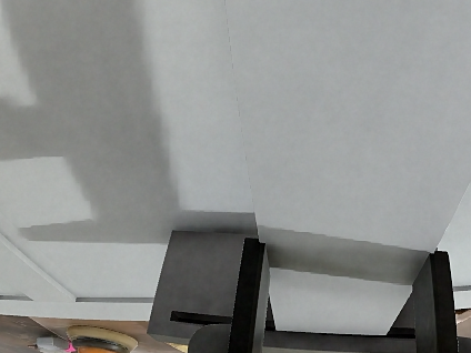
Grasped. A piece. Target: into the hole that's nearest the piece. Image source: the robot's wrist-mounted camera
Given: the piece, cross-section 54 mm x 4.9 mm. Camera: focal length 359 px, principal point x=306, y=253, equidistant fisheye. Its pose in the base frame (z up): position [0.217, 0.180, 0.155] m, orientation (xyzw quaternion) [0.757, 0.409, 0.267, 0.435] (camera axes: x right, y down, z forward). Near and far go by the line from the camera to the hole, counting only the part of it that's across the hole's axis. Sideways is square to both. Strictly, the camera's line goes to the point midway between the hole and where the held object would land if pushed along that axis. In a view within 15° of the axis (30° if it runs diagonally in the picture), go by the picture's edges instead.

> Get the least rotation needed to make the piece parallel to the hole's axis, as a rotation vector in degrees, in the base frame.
[2, 3, 0]
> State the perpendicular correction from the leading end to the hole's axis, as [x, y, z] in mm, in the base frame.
[11.5, 17.9, 2.7]
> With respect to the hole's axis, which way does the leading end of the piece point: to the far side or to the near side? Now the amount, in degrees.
near side, 3.2°
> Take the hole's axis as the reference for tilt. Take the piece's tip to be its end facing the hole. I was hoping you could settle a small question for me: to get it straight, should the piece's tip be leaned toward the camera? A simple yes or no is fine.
No
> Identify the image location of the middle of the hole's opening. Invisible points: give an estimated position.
x=374, y=332
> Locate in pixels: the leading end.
x=331, y=328
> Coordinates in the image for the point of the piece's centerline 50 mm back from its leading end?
x=341, y=280
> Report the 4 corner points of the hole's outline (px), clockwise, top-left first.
x=319, y=323, x=426, y=328, x=426, y=338, x=318, y=334
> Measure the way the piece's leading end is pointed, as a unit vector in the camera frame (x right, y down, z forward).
[-0.01, 0.54, 0.84]
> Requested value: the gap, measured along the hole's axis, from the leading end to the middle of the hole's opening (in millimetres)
1 mm
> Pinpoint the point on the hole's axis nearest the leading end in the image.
x=374, y=331
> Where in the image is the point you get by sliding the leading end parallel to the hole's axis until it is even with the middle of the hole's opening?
x=331, y=329
